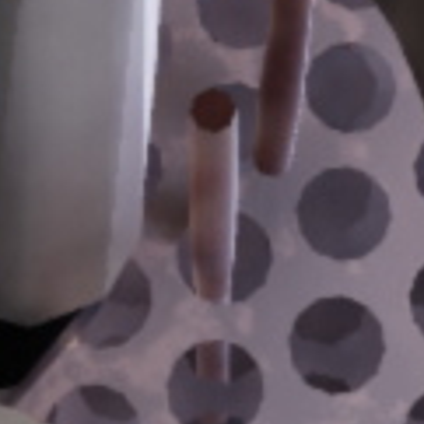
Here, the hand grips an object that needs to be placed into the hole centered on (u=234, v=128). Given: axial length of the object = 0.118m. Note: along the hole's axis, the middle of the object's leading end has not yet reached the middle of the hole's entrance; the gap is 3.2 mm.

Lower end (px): [272, 158]
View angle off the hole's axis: 14°
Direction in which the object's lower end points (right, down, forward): [-0.05, 0.51, 0.86]
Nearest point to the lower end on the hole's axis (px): [234, 119]
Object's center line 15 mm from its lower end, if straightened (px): [276, 113]
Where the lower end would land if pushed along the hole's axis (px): [271, 167]
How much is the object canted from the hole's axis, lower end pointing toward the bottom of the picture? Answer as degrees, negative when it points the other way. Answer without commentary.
7
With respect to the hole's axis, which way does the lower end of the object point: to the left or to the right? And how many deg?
1° left
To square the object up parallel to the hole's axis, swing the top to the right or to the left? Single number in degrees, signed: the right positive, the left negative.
-1
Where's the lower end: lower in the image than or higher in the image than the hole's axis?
Lower
